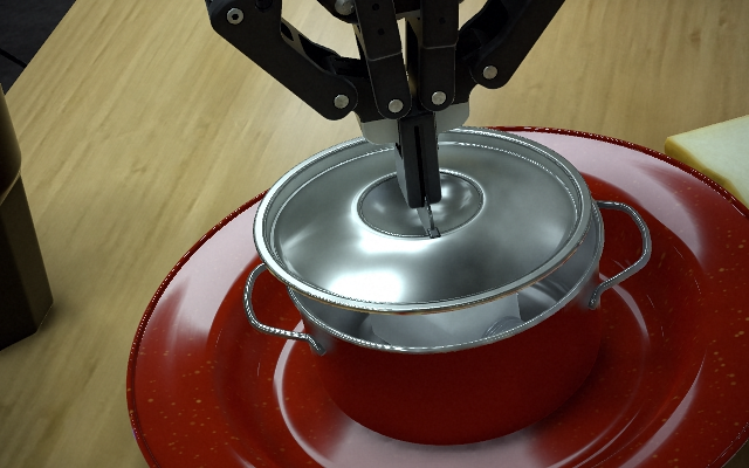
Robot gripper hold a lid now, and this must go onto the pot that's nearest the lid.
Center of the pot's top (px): (440, 240)
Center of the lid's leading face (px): (422, 223)
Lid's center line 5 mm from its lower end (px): (421, 211)
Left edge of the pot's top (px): (280, 267)
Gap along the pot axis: 16 mm
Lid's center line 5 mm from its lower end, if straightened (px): (420, 212)
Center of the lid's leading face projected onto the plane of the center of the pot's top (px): (428, 257)
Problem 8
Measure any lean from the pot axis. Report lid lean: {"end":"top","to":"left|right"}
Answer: {"end":"top","to":"right"}
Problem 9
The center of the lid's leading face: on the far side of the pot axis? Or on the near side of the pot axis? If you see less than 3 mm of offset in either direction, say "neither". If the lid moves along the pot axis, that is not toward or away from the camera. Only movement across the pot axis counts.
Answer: Near side
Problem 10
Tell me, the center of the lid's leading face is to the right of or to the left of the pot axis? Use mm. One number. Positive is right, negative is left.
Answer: -5
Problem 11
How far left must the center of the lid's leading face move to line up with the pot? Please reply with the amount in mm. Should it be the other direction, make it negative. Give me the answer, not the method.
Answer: -5
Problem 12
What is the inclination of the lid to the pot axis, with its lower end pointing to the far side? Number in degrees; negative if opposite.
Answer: -4
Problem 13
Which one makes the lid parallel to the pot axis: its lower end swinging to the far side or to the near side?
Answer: Far side
